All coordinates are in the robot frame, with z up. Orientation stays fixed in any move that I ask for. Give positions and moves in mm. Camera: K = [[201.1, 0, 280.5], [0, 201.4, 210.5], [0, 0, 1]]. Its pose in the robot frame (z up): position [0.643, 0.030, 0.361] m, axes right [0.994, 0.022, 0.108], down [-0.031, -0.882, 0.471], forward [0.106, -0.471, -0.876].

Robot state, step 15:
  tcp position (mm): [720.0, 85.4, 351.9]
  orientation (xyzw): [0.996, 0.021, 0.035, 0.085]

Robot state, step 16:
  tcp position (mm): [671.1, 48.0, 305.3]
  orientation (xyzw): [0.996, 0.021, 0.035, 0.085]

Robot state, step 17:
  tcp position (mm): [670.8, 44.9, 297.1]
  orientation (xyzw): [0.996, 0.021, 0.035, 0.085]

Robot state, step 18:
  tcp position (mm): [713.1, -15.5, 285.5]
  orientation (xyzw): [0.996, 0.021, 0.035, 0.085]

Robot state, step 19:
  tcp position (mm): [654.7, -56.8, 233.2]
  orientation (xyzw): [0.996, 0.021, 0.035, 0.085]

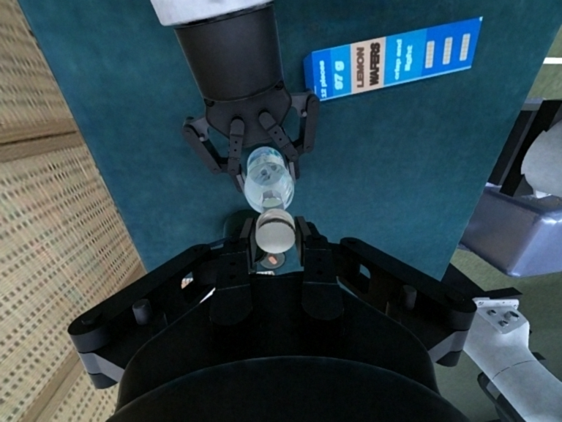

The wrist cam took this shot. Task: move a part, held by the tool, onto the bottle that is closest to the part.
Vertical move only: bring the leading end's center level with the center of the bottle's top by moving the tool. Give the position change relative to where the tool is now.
[0.0, 0.0, -31.5]

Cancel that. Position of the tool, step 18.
[713.1, -15.5, 285.5]

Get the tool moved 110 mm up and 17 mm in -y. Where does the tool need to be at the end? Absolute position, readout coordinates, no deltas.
[654.7, -73.8, 343.2]
